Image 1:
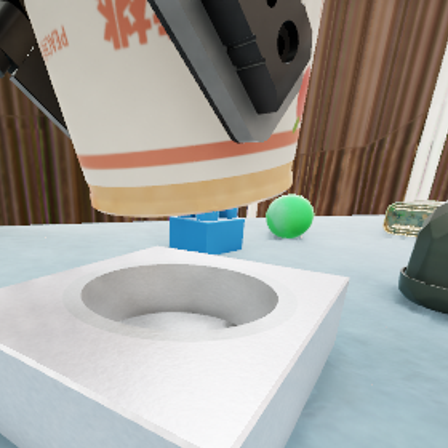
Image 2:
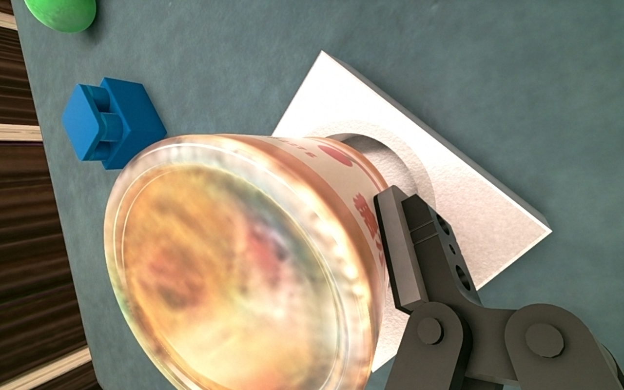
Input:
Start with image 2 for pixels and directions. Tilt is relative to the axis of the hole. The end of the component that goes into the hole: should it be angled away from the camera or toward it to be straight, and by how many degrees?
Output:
Toward the camera, 3°

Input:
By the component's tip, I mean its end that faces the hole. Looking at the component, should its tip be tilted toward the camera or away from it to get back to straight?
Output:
toward

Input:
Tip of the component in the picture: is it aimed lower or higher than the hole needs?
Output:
higher

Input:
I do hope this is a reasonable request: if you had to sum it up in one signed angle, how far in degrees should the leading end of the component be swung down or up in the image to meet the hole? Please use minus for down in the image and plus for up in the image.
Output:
-10°

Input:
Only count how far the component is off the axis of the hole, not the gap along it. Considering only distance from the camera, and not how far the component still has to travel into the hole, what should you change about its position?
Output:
Move it farther from the camera
